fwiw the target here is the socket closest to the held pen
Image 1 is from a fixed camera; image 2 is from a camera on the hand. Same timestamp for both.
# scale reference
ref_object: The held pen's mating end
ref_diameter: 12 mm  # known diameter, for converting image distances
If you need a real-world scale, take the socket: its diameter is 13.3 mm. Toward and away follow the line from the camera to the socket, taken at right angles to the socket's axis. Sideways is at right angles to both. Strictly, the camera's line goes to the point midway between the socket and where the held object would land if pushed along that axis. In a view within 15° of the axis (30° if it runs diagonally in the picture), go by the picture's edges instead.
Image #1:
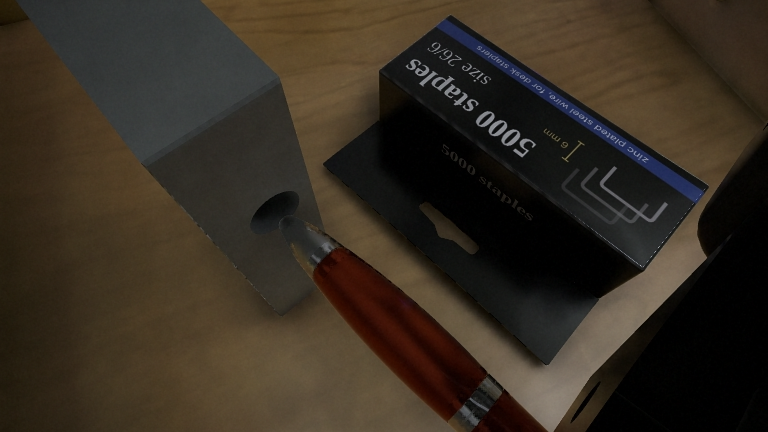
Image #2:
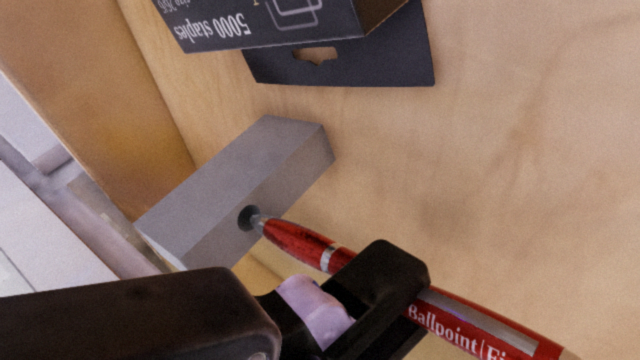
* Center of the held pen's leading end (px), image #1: [284, 220]
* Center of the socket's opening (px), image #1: [275, 213]
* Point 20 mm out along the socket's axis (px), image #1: [331, 276]
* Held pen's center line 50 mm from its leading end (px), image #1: [456, 385]
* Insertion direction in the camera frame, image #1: [-0.67, -0.67, 0.33]
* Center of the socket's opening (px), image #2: [249, 218]
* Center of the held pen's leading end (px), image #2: [253, 218]
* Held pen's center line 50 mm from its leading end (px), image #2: [326, 255]
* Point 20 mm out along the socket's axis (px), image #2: [276, 231]
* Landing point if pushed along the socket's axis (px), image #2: [249, 217]
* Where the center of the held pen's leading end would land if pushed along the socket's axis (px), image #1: [277, 212]

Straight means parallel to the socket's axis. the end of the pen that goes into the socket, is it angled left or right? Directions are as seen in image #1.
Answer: left

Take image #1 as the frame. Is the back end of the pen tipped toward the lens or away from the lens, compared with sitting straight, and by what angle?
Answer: Toward the lens, 2°

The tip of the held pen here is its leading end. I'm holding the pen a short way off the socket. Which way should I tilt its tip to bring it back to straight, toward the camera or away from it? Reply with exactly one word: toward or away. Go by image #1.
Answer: toward

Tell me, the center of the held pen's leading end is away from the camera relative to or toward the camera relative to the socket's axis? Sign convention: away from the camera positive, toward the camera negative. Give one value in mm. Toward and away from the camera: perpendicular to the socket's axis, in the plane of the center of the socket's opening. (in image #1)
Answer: 0.4

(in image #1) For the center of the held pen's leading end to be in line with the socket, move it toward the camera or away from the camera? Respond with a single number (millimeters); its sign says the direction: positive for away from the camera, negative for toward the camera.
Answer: -0.4

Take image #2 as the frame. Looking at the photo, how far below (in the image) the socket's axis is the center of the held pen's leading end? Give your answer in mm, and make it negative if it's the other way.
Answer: -0.5
